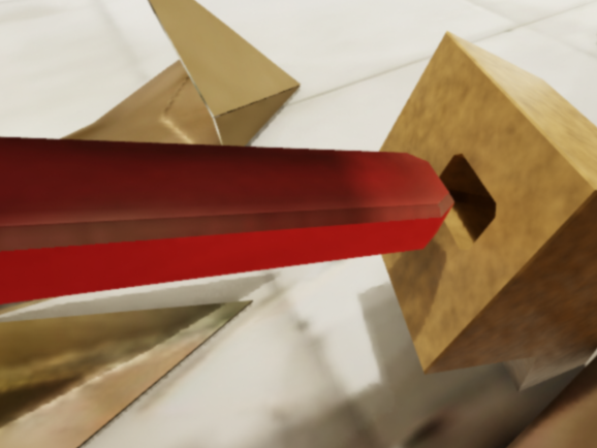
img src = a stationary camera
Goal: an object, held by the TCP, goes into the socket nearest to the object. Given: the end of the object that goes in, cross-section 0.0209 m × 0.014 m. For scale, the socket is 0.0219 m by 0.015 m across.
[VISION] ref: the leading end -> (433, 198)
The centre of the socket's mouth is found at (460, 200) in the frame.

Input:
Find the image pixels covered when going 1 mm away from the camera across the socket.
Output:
2.8

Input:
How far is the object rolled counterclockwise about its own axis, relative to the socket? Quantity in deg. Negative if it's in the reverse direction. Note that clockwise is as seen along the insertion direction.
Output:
-1

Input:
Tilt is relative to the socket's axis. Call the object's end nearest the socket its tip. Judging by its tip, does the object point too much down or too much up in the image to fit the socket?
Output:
up

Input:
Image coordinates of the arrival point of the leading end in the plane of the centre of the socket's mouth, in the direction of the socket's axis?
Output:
(452, 202)

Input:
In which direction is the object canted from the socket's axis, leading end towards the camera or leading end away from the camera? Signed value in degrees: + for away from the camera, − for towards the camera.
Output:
-1

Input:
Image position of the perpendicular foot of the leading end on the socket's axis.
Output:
(442, 196)

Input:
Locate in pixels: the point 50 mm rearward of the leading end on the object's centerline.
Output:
(185, 207)

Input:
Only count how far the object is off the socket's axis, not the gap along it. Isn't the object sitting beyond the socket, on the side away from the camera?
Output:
Yes

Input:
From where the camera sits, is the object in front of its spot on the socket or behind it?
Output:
behind

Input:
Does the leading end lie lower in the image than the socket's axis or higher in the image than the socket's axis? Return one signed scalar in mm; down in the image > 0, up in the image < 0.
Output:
1

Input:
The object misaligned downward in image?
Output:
Yes
